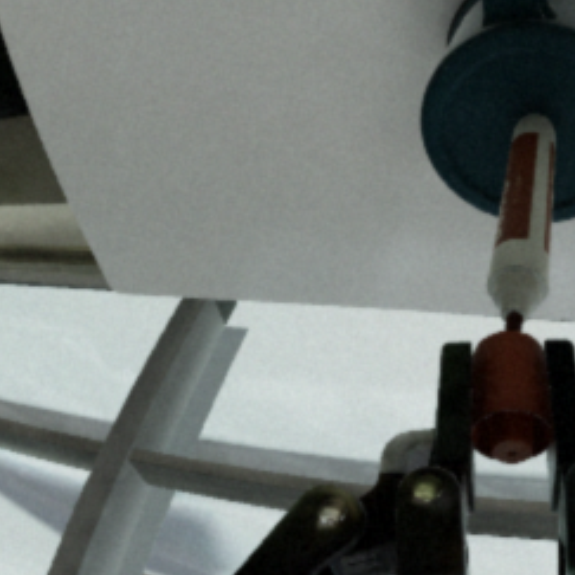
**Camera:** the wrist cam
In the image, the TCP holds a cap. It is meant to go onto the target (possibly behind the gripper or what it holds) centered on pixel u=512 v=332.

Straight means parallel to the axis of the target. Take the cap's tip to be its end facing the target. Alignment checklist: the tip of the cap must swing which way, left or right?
right
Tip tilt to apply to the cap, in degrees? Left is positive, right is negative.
-6°
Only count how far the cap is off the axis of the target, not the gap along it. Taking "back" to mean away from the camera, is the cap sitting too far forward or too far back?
too far forward
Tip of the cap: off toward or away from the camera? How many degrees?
Away, 5°
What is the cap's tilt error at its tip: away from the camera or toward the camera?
The tip is off by 5° away from the camera.
